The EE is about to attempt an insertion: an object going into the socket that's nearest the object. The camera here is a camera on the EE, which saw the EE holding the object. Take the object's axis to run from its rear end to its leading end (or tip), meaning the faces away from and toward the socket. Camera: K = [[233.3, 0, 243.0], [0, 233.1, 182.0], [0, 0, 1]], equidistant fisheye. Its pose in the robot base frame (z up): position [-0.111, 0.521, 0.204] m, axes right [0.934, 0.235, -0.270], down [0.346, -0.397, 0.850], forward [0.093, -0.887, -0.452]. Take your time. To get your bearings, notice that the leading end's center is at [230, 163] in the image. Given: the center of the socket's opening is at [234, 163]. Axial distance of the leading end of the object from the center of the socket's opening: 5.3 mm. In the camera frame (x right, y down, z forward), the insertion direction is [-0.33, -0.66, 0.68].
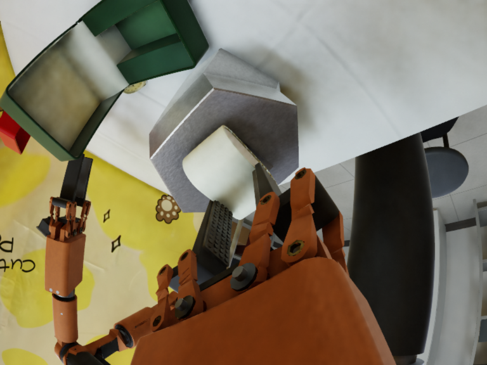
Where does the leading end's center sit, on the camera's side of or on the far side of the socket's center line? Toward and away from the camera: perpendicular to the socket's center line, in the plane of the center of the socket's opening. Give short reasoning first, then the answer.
Leading end at [230, 163], socket at [234, 163]
Gap along the axis ≈ 5.3 mm
Pushed straight in, it lands at [228, 159]
Its miss has a component of 6.4 px towards the camera
Scale that way ≈ 0.82 px/mm
Offset = 6.4 / 0.82 = 7.8 mm
So: Camera's side

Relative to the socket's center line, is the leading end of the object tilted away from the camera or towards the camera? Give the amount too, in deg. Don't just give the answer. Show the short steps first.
Leading end at [230, 163]
30 mm back along its center line: [236, 182]
If it were straight, that would be at [241, 185]
The difference has a component of 4.4 px towards the camera
At about 0.86 px/mm, that's 4.4 / 0.86 = 5.1 mm
Its rear end leans asin(5.1 / 30) = 10° that way, so its leading end points away from the camera
So: Away, 10°

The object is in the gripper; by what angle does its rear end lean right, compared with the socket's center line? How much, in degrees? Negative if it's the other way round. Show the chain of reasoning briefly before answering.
Leading end at [230, 163]
30 mm back along its center line: [236, 182]
If it were straight, that would be at [241, 185]
The difference has a component of 3.2 px left
At about 1.27 px/mm, that's 3.2 / 1.27 = 2.5 mm
Its rear end leans asin(2.5 / 30) = 5° that way, so its leading end points right
So: -5

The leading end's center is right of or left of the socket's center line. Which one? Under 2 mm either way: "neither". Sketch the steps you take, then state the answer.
Leading end at [230, 163], socket at [234, 163]
Gap along the axis ≈ 5.3 mm
Pushed straight in, it lands at [228, 159]
Its miss has a component of 4.0 px left
Scale that way ≈ 1.09 px/mm
Offset = 4.0 / 1.09 = 3.7 mm
So: Left

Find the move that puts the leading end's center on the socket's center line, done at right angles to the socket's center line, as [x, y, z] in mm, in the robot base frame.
[6.8, -5.0, -1.5]

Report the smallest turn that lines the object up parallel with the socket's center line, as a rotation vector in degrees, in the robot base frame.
[4, 8, -7]

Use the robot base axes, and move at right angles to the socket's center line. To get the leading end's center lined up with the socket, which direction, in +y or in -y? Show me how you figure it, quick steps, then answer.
Move right ≈ 3.7 mm, along [0.68, 0.38, -0.62]
Move away from the camera ≈ 7.8 mm, along [0.56, -0.82, 0.10]
y: 3.7 × 0.38 + 7.8 × -0.82 = -5.0 mm
So: -y

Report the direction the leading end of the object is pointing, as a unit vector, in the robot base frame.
[-0.31, -0.52, -0.80]

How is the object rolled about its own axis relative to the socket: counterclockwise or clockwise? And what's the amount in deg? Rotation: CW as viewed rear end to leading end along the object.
Clockwise, 5°

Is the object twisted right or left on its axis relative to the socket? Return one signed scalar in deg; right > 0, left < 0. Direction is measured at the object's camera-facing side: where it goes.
5
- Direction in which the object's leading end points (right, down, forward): [-0.20, -0.58, 0.79]
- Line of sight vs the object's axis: 32°
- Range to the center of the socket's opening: 21.6 cm
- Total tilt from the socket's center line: 11°
